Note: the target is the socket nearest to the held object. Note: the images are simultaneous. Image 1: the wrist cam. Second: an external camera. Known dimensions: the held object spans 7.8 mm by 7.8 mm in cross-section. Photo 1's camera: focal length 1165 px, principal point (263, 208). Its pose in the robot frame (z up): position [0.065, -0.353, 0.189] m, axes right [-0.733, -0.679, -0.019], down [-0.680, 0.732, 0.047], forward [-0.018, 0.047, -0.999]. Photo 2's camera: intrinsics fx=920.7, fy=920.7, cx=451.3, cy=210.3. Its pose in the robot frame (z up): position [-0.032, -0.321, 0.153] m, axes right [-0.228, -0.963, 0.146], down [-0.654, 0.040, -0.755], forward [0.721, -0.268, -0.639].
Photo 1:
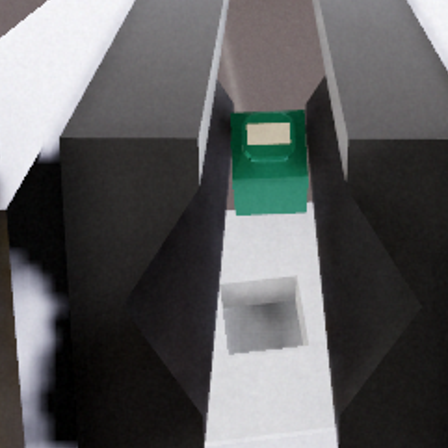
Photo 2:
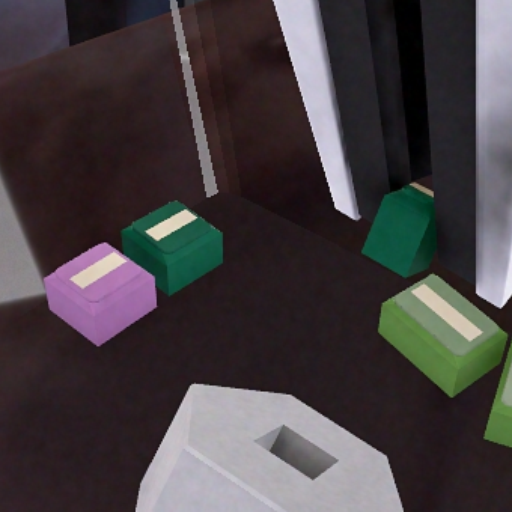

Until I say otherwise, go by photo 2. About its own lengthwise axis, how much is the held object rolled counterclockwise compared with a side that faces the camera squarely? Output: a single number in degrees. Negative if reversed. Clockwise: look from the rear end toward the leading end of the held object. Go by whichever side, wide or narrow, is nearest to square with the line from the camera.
-20

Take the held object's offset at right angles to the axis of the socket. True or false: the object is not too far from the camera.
True

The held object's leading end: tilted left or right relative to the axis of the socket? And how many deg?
5 degrees right

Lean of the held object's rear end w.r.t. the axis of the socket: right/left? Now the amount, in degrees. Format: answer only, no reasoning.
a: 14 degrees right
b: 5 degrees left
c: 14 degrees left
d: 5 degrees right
b

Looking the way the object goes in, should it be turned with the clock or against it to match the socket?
Against it

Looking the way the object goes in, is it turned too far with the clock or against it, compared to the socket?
With it

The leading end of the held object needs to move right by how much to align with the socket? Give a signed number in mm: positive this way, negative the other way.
0.3

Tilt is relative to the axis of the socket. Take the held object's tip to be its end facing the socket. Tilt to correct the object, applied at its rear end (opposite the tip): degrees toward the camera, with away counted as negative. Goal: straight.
-9°

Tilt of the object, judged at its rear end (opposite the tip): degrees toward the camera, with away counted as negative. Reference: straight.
9°
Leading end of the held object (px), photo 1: (269, 182)
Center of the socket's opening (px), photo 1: (263, 314)
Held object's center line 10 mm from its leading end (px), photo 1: (268, 141)
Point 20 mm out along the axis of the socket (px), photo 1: (265, 236)
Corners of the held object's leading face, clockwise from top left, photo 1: (233, 152), (302, 149), (306, 213), (235, 216)
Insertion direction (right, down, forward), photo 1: [-0.01, 0.55, 0.83]
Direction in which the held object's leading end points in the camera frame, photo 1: [0.01, 0.40, 0.92]
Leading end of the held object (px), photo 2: (395, 260)
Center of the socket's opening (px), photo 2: (297, 451)
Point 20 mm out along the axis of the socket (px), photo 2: (355, 340)
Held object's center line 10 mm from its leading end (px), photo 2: (419, 201)
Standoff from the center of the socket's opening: 34.1 mm
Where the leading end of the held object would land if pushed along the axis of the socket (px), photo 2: (293, 454)
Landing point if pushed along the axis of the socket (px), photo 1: (265, 325)

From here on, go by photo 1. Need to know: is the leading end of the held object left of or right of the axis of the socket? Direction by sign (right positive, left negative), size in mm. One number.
0.3

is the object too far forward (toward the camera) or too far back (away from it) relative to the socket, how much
too far forward, 1.7 mm
